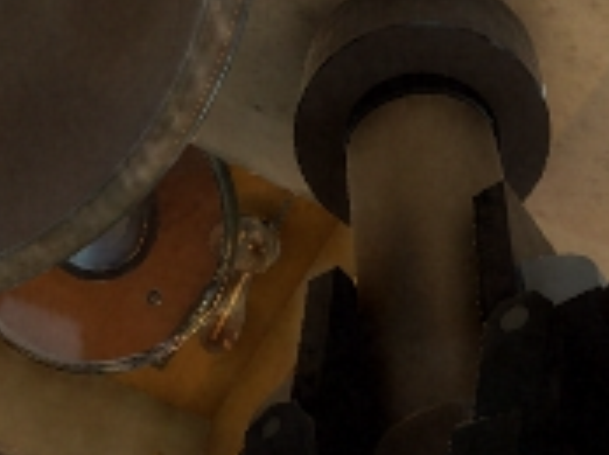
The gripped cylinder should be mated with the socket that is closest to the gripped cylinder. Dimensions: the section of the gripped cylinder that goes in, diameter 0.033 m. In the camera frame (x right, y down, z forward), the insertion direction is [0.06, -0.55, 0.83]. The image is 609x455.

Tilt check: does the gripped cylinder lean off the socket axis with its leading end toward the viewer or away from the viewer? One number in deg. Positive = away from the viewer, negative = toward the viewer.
-10.5
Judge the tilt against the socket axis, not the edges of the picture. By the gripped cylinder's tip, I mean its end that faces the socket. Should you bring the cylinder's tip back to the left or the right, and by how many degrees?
The right, 6.1°
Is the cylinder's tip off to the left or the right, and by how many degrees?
The left, 6.1°
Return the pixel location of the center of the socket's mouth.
[421, 142]
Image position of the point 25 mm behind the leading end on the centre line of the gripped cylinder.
[433, 227]
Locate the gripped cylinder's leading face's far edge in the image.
[418, 202]
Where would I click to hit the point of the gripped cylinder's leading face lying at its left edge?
[343, 152]
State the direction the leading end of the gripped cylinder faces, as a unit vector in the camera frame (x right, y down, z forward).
[-0.05, -0.69, 0.72]
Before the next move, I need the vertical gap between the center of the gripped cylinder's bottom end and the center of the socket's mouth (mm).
5
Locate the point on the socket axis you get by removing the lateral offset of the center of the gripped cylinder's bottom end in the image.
[421, 153]
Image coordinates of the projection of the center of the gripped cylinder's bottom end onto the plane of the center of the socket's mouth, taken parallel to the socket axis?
[419, 136]
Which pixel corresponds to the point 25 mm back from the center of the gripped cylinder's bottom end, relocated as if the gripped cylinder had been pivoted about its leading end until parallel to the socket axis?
[419, 209]
